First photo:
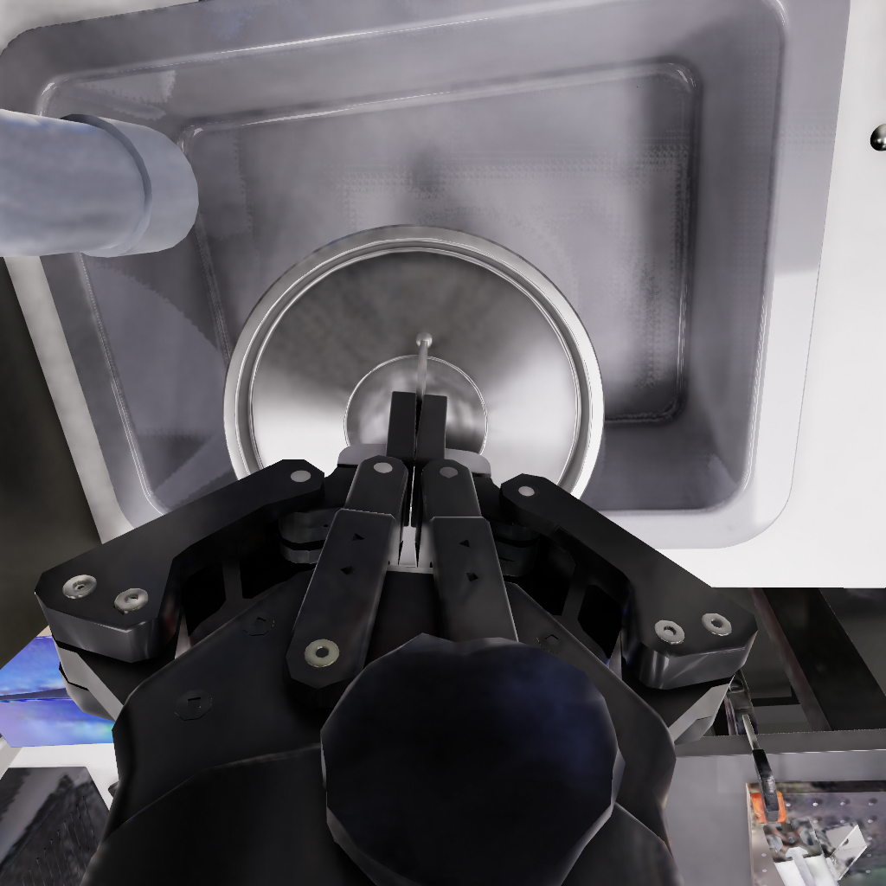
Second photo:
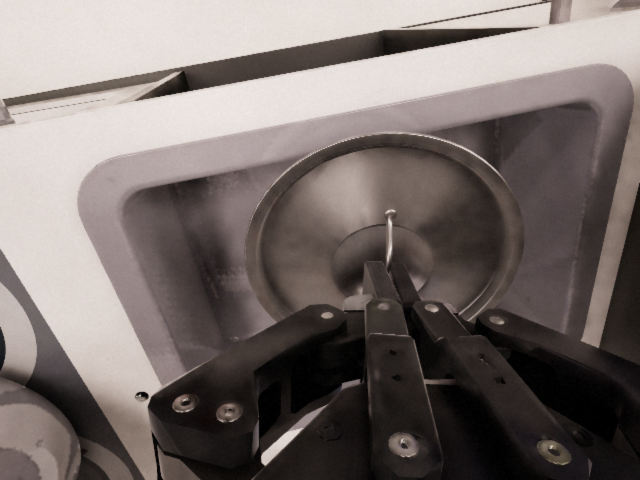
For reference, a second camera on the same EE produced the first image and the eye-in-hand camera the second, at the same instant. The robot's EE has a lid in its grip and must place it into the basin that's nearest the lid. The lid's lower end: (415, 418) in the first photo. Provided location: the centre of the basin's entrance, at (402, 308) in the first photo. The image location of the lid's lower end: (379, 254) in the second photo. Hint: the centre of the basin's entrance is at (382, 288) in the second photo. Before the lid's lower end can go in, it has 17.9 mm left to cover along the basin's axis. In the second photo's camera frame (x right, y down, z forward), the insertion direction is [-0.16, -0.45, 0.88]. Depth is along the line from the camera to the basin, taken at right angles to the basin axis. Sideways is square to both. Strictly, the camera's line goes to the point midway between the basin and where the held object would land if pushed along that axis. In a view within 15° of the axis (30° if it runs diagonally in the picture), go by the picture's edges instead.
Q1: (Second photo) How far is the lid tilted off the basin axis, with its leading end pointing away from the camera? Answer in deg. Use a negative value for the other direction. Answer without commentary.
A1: -1.0
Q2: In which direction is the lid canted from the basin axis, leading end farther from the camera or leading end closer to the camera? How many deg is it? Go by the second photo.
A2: Closer, 1.0°
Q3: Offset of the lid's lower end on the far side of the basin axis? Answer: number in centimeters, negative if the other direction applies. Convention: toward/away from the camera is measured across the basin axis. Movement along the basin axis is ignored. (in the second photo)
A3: -3.22
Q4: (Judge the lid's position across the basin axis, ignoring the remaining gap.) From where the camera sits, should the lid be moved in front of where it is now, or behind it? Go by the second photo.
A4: behind
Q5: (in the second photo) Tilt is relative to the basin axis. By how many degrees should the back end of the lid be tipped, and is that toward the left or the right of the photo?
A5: 12.4°, toward the right.
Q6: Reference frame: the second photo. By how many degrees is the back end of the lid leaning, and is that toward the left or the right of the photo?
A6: 12.4°, toward the left.
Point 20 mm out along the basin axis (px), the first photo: (389, 321)
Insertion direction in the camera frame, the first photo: [0.14, -0.39, 0.91]
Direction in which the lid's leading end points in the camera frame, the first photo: [-0.04, -0.29, 0.96]
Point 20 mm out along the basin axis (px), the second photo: (394, 311)
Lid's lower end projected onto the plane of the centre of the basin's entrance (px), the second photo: (368, 237)
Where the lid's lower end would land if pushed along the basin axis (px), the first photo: (425, 400)
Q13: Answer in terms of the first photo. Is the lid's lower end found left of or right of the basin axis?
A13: Right
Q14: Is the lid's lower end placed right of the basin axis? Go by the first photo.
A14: Yes
